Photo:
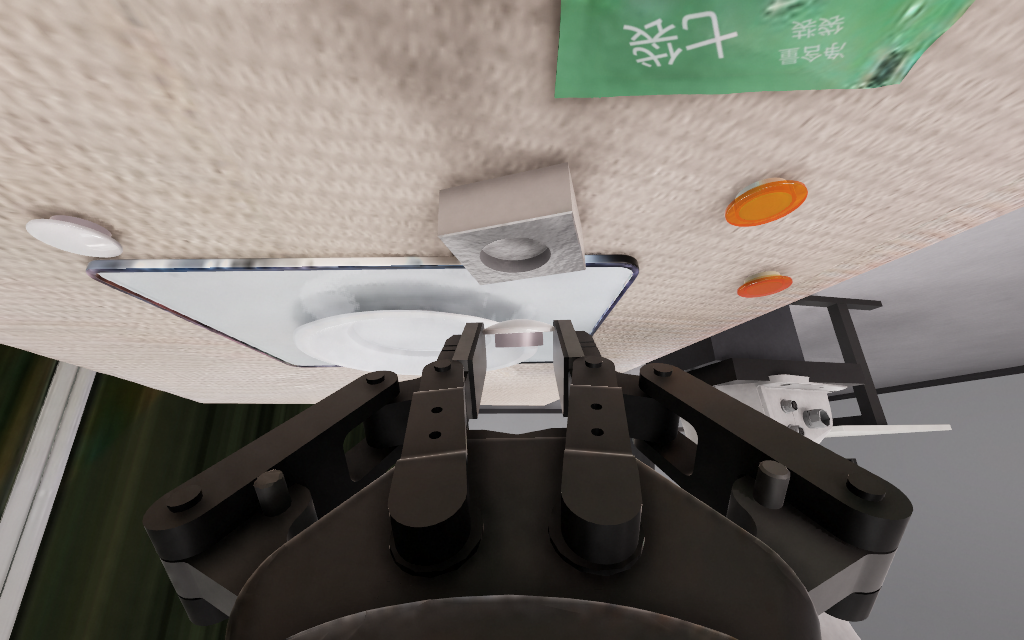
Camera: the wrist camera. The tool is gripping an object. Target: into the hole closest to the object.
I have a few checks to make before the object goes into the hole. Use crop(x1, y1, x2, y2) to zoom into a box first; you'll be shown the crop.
crop(420, 180, 590, 350)
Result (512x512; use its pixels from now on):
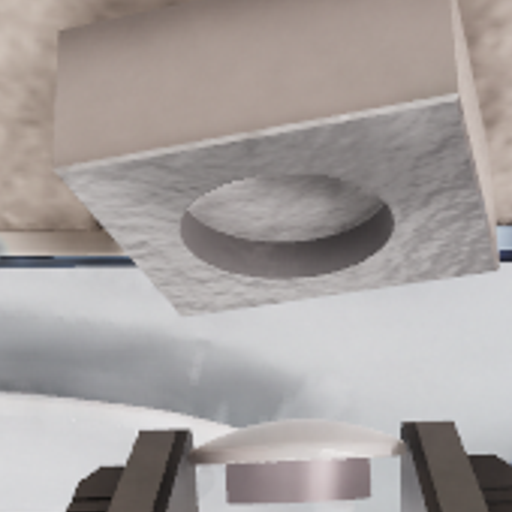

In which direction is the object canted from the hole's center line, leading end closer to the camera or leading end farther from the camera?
closer

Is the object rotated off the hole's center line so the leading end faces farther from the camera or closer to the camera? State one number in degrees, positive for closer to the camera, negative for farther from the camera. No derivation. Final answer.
17

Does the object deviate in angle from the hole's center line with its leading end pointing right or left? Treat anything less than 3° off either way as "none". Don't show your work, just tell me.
none

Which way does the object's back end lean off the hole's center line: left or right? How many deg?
1° right
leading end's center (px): (295,419)
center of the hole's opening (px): (286,230)
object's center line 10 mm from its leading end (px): (298,494)
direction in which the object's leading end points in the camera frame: [-0.05, -1.00, 0.04]
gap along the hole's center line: 2.9 cm
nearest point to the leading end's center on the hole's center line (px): (292,421)
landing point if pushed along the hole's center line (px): (289,228)
